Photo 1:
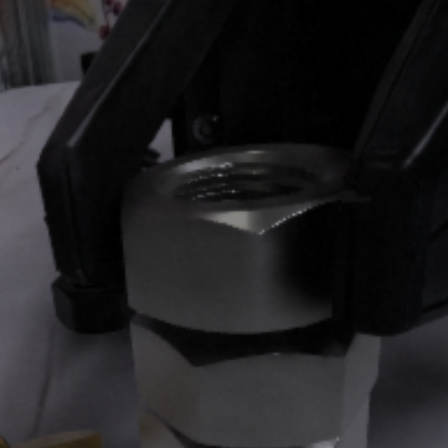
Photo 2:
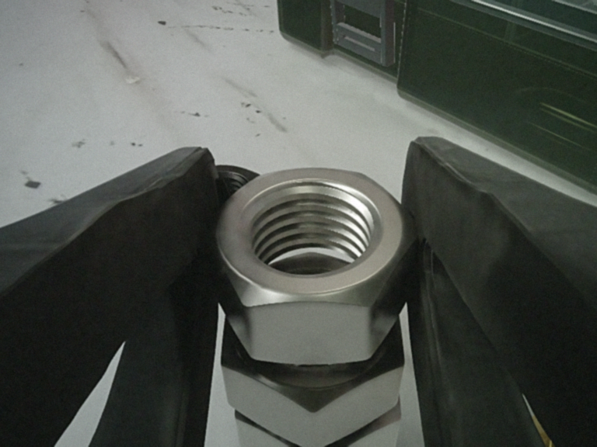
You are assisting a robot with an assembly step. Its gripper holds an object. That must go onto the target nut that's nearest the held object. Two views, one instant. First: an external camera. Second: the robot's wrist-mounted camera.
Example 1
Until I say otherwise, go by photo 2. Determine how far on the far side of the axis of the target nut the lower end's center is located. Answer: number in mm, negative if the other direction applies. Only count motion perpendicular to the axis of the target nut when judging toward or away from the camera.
1.6

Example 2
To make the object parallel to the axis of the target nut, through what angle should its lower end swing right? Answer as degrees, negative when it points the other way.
-1

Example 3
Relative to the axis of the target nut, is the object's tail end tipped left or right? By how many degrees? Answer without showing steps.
1° left
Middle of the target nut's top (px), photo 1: [250, 300]
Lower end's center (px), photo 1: [242, 283]
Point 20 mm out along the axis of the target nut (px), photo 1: [247, 114]
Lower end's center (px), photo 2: [312, 291]
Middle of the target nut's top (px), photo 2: [310, 314]
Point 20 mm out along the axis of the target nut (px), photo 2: [309, 198]
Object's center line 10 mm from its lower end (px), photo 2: [309, 236]
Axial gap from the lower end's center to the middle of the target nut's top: 2.7 mm
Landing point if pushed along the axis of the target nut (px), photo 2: [312, 304]
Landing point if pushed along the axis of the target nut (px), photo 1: [242, 306]

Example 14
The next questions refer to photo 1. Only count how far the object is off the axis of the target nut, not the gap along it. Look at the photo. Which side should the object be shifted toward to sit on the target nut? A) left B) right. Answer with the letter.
B

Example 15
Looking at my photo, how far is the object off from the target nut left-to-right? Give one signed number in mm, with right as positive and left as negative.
-0.9 mm
